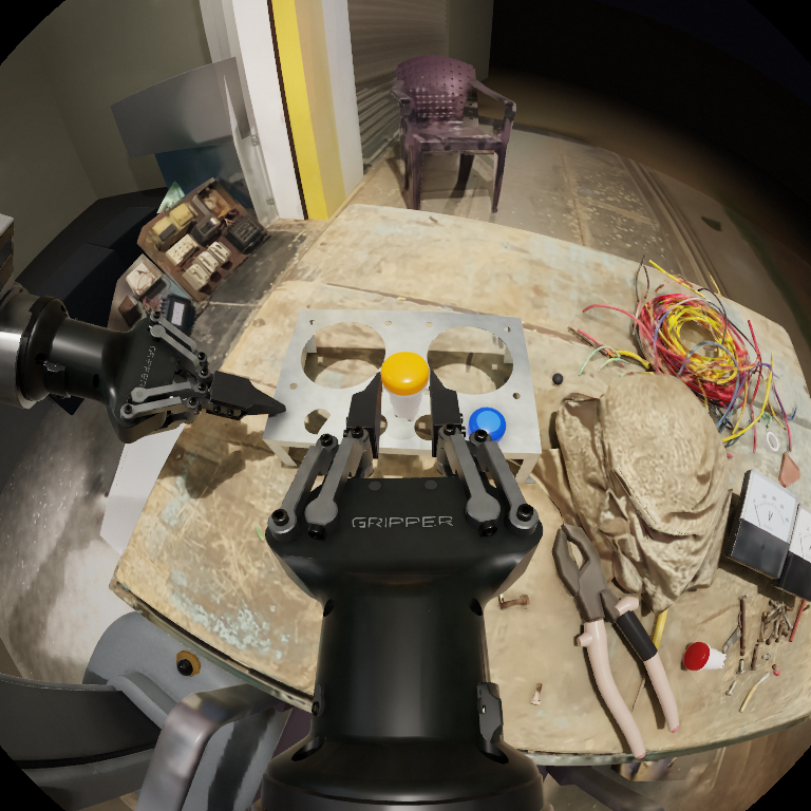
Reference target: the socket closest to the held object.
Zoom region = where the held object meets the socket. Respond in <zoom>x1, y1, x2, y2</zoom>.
<zoom>330, 330, 460, 460</zoom>
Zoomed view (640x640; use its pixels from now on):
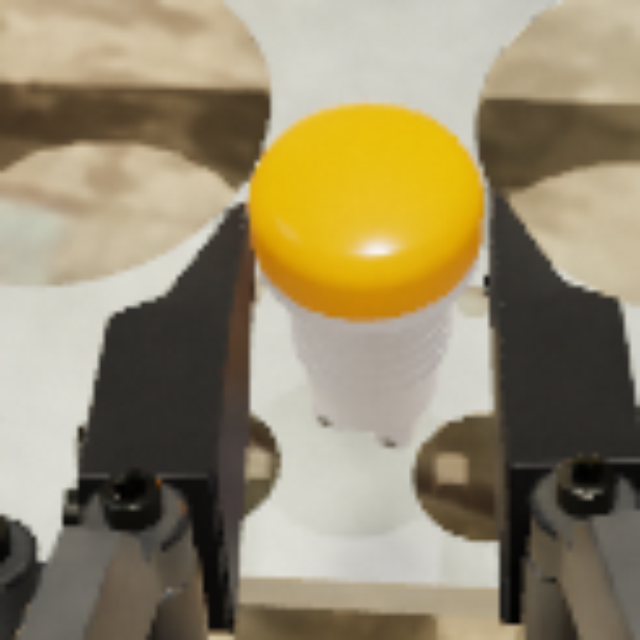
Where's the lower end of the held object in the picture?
(374, 410)
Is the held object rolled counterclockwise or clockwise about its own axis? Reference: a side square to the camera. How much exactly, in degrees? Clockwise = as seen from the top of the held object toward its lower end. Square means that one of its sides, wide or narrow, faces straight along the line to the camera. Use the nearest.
Clockwise, 24°
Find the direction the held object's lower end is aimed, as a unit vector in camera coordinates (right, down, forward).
[0.02, 0.55, 0.84]
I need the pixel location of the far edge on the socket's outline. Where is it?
(488, 411)
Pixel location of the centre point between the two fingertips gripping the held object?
(366, 203)
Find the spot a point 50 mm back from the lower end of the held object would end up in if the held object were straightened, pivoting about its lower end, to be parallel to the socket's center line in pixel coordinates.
(369, 188)
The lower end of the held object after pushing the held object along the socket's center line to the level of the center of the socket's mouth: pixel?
(375, 477)
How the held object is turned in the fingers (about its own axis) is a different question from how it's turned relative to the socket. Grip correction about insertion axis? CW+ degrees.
-23°
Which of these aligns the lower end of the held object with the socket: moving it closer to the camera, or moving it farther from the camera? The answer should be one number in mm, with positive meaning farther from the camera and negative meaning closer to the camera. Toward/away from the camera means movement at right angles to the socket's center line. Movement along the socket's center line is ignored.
0.9
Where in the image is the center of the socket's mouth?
(486, 476)
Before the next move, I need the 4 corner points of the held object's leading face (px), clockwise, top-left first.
(343, 361), (436, 392), (406, 459), (310, 427)
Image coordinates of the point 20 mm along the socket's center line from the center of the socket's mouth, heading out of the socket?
(493, 407)
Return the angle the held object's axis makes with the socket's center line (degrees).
2°
